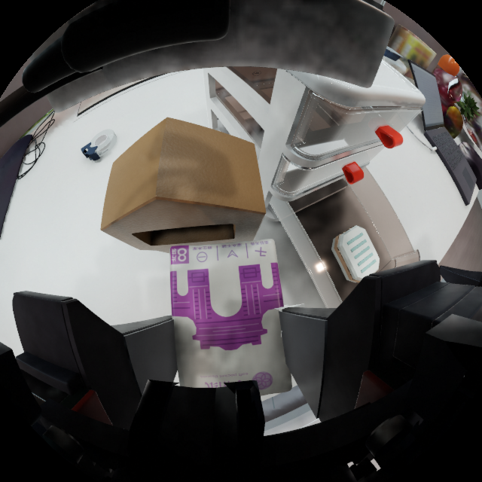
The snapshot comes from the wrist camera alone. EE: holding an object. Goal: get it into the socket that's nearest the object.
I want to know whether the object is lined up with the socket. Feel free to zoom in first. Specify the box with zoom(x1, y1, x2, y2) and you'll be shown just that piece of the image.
zoom(40, 130, 320, 410)
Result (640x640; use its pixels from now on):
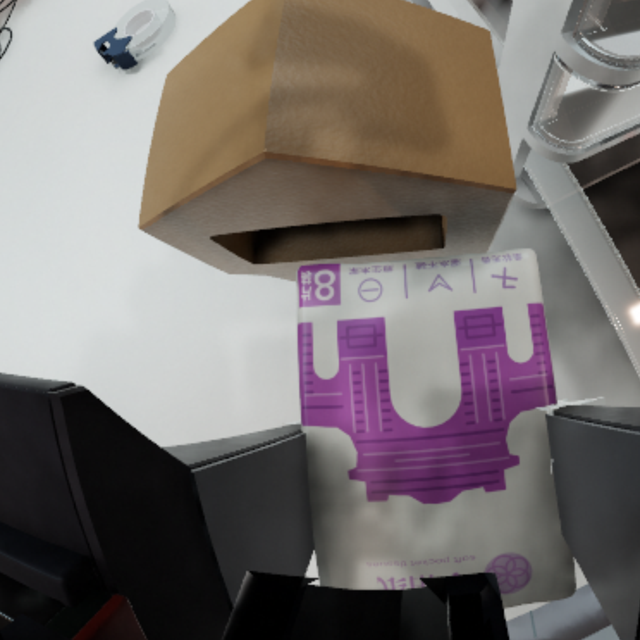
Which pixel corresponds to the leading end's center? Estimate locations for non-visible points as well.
(417, 272)
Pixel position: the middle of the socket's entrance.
(333, 242)
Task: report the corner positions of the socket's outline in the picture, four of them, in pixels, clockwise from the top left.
(203, 235), (447, 212), (445, 249), (253, 265)
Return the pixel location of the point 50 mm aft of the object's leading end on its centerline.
(437, 488)
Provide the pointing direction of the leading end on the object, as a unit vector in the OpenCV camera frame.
[-0.10, -0.94, 0.33]
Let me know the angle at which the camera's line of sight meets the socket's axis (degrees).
74°
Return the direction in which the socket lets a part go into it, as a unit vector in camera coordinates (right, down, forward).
[-0.10, -0.97, 0.24]
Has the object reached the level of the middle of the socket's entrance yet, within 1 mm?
no
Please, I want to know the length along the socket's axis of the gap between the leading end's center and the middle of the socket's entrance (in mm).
8 mm
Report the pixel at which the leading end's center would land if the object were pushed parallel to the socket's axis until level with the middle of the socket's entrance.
(414, 239)
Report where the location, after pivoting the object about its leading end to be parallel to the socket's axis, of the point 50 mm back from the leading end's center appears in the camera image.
(437, 484)
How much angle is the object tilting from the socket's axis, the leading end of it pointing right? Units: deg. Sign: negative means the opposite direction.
1
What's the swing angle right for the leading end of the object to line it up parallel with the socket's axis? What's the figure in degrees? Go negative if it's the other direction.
-1
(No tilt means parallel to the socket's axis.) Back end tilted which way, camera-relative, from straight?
Toward the camera.
